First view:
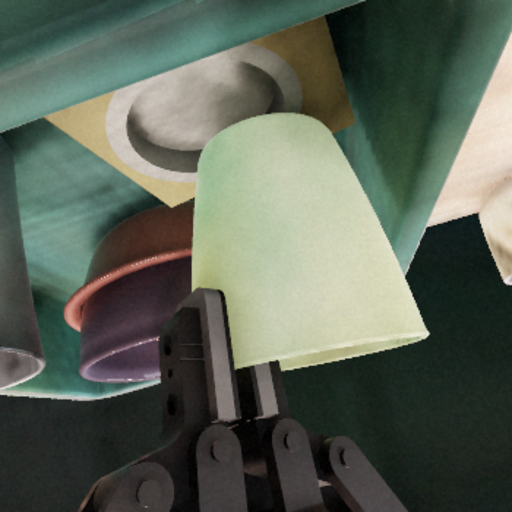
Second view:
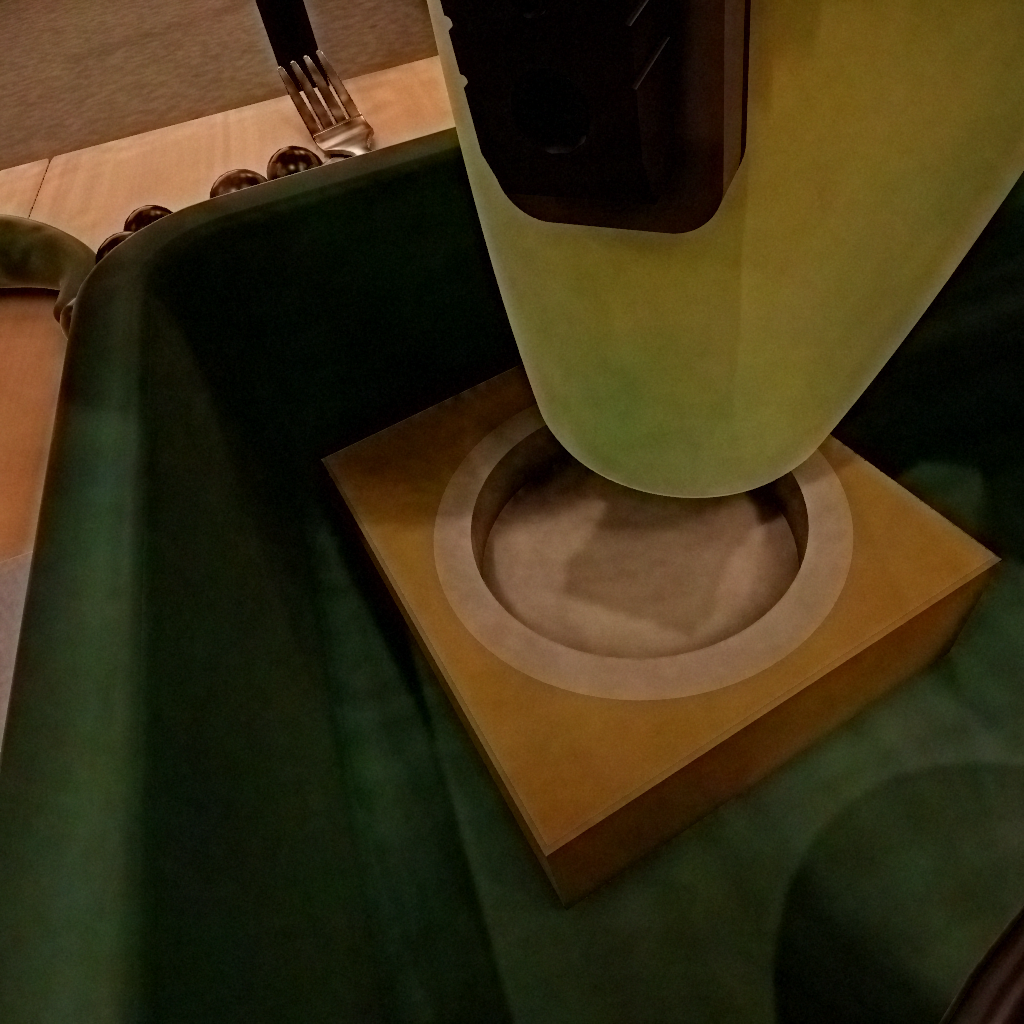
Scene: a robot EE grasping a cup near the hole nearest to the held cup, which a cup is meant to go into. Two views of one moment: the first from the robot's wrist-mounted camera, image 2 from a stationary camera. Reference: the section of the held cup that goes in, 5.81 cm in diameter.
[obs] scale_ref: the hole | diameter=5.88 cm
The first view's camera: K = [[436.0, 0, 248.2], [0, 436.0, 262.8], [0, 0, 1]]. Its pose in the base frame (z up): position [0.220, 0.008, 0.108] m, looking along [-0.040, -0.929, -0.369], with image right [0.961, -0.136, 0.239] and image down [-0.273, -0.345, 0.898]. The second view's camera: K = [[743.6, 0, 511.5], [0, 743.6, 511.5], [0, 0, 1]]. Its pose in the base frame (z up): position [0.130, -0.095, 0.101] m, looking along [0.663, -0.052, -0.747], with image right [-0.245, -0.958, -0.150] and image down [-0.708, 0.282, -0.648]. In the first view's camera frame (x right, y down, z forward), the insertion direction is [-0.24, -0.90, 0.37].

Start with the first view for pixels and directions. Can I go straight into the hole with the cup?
Not yet. Swing the cup's rear end 4° right and 5° towards the camera, pivoting on its leading end. Shift the cup 17.9 mm left and 16.4 mm towards the camera. Then guide it straight in.

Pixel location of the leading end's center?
(264, 152)

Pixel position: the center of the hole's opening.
(207, 124)

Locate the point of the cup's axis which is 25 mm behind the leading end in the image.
(276, 209)

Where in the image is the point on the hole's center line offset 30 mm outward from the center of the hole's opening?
(225, 192)

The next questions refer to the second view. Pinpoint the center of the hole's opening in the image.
(632, 512)

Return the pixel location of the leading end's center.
(679, 393)

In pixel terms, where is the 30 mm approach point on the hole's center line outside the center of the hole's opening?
(627, 381)

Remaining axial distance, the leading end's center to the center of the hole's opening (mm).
7.7 mm

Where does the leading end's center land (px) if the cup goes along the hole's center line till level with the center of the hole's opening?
(678, 423)

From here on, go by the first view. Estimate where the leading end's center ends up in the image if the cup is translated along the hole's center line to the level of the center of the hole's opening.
(259, 137)
